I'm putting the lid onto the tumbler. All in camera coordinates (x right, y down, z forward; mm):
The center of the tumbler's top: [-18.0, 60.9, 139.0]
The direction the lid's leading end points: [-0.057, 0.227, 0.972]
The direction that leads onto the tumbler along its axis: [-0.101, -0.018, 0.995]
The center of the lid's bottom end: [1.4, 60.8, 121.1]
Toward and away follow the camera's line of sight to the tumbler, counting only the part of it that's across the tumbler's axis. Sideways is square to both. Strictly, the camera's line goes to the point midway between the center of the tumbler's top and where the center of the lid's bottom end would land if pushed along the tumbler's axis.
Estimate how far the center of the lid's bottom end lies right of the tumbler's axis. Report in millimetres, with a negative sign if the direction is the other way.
17.5
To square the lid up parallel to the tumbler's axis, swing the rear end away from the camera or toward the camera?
away
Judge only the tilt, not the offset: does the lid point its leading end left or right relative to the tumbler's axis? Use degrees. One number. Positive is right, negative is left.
1
